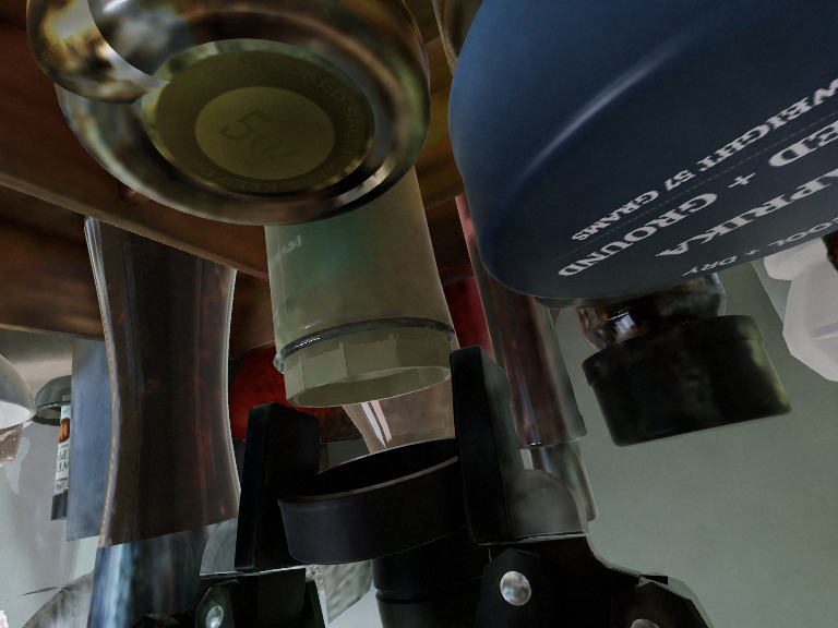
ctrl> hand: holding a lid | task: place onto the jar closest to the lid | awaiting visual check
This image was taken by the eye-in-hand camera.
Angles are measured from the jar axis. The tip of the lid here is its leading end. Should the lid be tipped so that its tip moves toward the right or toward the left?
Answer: Its tip should move toward the right.

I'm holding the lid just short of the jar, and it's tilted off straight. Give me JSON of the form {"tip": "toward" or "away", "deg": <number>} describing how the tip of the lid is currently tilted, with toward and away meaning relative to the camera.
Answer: {"tip": "toward", "deg": 10}

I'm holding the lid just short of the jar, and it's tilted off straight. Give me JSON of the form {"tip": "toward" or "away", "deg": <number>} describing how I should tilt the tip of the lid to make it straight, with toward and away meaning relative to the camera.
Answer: {"tip": "away", "deg": 10}

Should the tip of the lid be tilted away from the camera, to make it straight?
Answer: Yes

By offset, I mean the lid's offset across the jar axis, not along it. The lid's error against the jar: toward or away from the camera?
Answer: Toward

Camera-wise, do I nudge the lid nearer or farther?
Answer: farther

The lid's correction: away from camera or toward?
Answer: Away from the camera.
